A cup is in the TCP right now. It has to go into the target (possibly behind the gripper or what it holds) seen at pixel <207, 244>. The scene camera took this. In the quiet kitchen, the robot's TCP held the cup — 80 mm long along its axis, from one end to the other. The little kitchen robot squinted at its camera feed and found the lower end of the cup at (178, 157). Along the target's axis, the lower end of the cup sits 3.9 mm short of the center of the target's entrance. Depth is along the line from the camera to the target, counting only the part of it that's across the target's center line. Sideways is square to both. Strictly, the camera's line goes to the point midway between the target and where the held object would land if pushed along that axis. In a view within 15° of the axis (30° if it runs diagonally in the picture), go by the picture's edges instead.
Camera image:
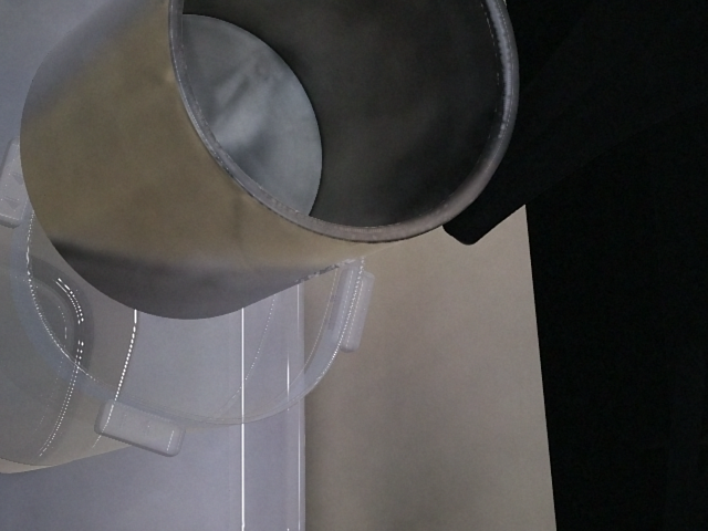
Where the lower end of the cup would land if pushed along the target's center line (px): (170, 161)
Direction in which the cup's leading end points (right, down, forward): [-0.47, 0.19, 0.86]

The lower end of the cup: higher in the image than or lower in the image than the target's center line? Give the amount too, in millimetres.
Higher, 19.0 mm

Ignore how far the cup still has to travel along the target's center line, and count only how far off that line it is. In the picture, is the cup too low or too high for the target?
It's too high in the picture.
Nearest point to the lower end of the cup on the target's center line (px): (214, 240)
